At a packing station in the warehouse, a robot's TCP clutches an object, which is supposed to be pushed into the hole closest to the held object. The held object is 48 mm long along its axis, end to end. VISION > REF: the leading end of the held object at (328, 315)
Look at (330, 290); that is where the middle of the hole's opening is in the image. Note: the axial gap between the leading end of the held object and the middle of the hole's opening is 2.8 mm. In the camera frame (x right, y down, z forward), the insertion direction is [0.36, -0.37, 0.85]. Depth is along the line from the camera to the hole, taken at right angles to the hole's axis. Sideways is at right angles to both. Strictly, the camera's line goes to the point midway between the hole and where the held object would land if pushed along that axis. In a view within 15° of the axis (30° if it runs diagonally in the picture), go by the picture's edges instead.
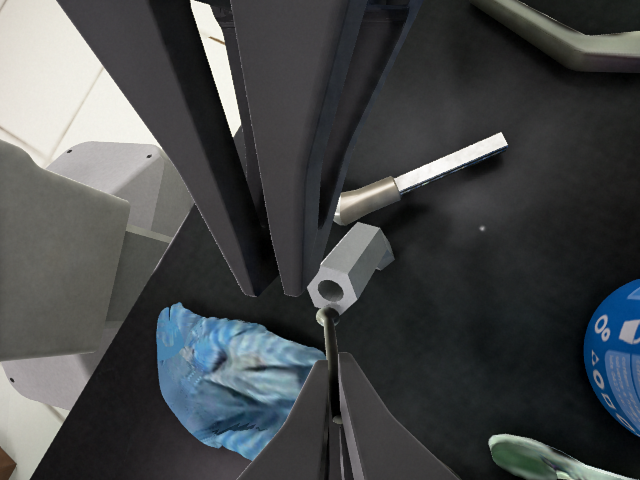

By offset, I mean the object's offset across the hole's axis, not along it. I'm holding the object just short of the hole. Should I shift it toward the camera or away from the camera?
I should shift it toward the camera.
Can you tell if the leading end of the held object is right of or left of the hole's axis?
Right
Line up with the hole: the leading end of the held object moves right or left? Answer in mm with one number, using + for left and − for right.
4.1
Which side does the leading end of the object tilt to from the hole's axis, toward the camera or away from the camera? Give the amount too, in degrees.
14 deg away
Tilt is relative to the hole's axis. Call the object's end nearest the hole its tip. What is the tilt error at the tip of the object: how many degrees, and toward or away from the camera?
14° away from the camera
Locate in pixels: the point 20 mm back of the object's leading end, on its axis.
(329, 350)
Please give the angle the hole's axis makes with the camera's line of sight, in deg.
36
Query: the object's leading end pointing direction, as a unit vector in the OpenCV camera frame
[0.00, -0.34, 0.94]
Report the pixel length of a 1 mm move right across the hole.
3.0
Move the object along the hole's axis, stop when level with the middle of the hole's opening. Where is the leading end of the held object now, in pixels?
(330, 311)
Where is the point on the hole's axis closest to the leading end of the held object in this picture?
(327, 294)
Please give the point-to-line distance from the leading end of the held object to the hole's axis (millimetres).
8.1
